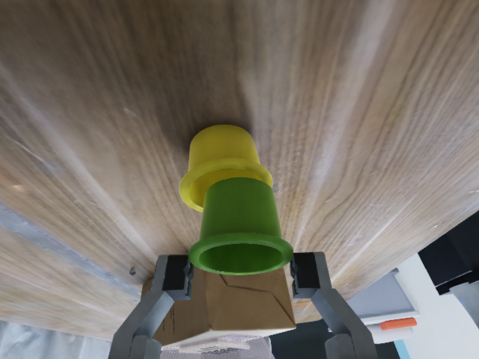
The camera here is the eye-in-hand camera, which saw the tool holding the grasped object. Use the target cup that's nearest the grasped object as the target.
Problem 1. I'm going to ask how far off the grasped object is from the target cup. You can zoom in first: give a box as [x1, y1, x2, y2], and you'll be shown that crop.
[160, 120, 320, 280]
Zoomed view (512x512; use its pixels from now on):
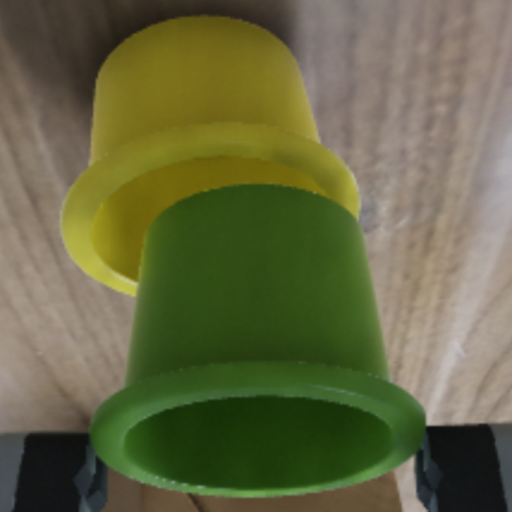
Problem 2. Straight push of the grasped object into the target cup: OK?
Not yet. Swing the grasped object's tail end 5 degrees right, pivoting on its leading end. Move the grasped object 7.0 mm left and 2.7 mm to the far side. Then slide it straight in.
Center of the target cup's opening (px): [213, 233]
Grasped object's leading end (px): [254, 247]
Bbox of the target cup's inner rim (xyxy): [92, 160, 333, 293]
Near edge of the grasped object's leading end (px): [248, 181]
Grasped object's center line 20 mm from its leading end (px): [256, 350]
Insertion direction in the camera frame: [-0.11, -0.80, 0.58]
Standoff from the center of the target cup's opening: 5.6 mm
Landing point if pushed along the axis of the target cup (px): [250, 221]
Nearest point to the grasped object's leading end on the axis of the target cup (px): [216, 259]
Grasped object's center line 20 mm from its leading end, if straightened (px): [267, 350]
